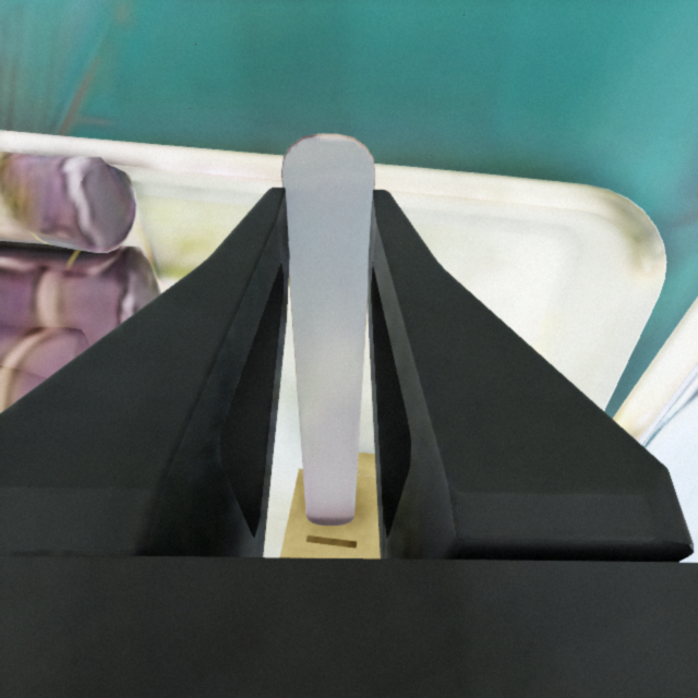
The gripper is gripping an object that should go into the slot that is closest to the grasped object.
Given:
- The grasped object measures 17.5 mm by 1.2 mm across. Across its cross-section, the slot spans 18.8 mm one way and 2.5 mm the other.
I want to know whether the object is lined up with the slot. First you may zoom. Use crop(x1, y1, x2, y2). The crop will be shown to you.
crop(260, 450, 420, 610)
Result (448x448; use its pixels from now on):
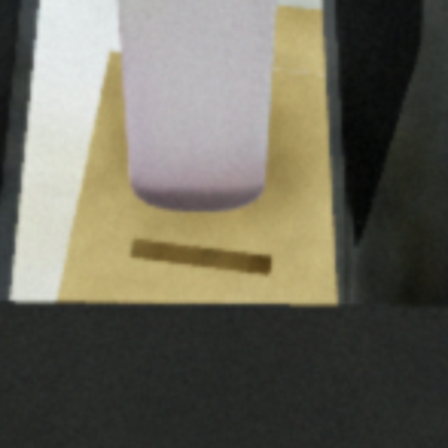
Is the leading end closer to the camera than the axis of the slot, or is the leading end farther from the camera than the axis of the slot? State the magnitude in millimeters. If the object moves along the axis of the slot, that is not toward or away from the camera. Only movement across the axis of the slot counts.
farther, 5.6 mm
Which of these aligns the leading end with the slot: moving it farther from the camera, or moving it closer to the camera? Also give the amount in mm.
closer, 5.6 mm
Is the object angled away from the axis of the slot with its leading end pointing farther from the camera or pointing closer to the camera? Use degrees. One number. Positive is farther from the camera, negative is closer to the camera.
-6
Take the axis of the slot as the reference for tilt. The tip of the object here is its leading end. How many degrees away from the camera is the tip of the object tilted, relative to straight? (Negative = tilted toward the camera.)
-6°
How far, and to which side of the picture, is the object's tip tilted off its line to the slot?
7° to the left
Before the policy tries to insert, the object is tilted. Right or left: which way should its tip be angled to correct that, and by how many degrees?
Right, 7 degrees
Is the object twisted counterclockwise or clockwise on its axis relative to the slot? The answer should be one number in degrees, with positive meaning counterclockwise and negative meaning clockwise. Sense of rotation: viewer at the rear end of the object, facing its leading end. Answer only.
8
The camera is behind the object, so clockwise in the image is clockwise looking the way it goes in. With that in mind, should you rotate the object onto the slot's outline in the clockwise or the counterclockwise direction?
Rotate it in the clockwise direction.
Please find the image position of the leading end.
(197, 208)
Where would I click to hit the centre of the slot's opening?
(200, 256)
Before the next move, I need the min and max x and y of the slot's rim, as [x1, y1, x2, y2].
[129, 238, 272, 275]
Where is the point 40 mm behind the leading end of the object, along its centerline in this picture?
(197, 45)
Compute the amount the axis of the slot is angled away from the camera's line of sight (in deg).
18 deg
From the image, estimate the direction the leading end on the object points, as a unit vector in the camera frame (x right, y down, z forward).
[-0.02, 0.69, 0.72]
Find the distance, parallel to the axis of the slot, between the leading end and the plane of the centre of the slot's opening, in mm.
1.9 mm
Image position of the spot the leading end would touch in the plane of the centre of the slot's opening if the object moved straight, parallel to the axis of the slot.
(199, 213)
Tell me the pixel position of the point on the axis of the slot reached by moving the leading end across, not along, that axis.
(199, 252)
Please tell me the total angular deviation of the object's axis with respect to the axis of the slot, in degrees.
9 deg
